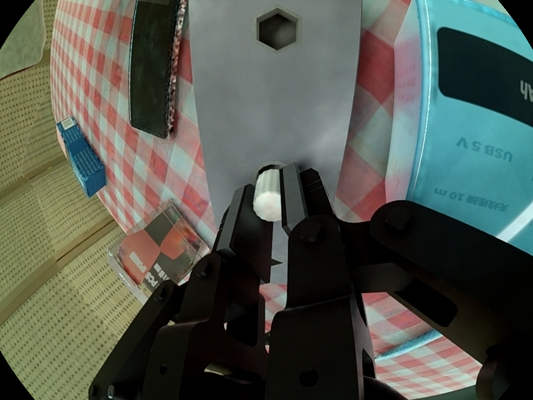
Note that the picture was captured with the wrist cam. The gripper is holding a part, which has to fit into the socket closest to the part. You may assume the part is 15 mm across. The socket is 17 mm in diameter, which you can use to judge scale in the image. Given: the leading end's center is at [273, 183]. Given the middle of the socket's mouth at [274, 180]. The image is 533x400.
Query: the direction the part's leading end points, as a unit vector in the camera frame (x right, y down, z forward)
[0.06, -0.57, 0.82]
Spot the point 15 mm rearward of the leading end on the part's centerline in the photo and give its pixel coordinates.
[272, 202]
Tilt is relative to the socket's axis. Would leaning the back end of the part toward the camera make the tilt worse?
Yes
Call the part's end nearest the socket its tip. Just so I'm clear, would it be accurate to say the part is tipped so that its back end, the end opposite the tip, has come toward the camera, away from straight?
Yes
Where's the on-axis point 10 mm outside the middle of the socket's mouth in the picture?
[273, 193]
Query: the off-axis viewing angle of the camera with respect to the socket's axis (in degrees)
33°
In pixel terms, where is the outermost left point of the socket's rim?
[255, 179]
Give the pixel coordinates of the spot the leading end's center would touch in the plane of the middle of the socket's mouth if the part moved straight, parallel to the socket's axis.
[273, 180]
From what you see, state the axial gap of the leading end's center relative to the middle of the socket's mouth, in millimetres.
3 mm
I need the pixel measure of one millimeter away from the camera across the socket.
1.8
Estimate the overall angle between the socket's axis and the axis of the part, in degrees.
3°
